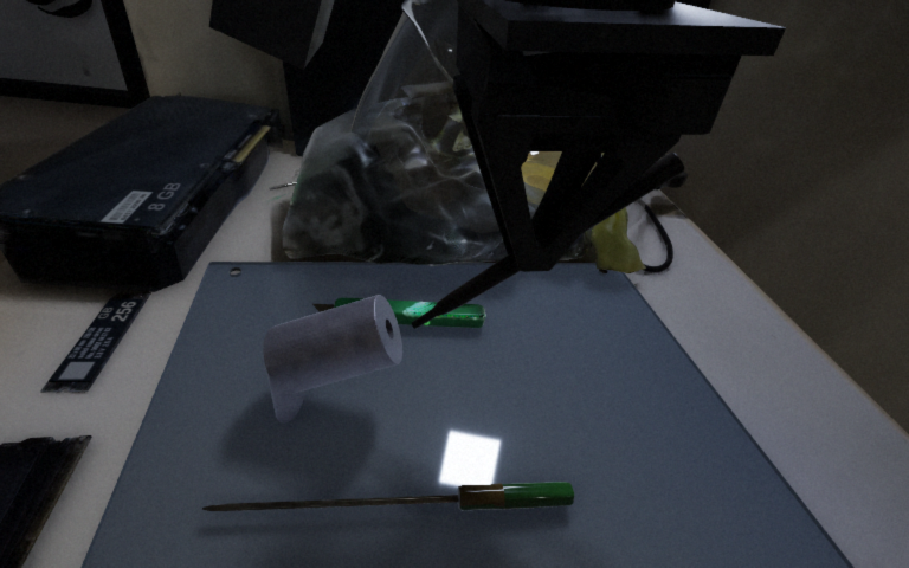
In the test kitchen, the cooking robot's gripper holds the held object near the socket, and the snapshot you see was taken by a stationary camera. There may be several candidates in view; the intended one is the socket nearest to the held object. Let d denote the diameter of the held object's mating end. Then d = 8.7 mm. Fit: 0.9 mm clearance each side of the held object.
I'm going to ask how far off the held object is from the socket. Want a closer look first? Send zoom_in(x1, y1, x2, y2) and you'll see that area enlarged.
zoom_in(370, 250, 490, 370)
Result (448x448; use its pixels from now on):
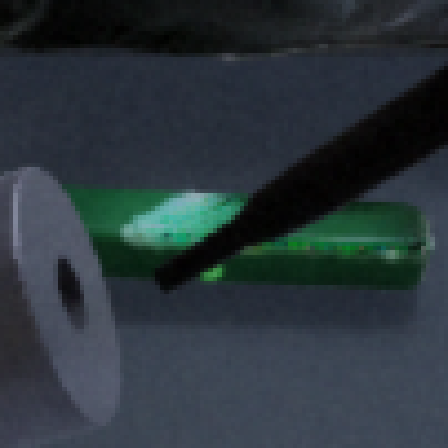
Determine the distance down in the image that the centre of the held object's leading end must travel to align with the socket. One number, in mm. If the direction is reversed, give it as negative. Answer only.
-2
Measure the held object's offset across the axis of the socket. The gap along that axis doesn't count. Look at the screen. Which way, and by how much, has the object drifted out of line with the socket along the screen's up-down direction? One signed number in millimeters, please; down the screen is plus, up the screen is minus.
+2 mm
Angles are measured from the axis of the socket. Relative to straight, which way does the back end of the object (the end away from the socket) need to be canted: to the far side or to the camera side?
Far side
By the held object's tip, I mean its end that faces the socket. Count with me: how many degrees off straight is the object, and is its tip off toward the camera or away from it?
12 degrees, away from the camera.
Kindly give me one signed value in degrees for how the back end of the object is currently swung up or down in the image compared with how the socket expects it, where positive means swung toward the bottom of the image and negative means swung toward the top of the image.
-14°
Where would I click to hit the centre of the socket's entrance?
(71, 294)
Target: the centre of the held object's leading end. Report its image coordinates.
(162, 281)
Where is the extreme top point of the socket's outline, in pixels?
(61, 256)
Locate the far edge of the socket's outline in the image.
(82, 291)
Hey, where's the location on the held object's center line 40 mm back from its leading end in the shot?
(410, 129)
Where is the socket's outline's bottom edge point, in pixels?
(82, 332)
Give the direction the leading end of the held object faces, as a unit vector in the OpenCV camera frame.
[-0.81, 0.51, 0.29]
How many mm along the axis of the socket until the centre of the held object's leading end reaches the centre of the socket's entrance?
13 mm
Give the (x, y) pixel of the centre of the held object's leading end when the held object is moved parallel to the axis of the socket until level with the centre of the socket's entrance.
(72, 306)
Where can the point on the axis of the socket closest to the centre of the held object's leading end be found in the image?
(161, 269)
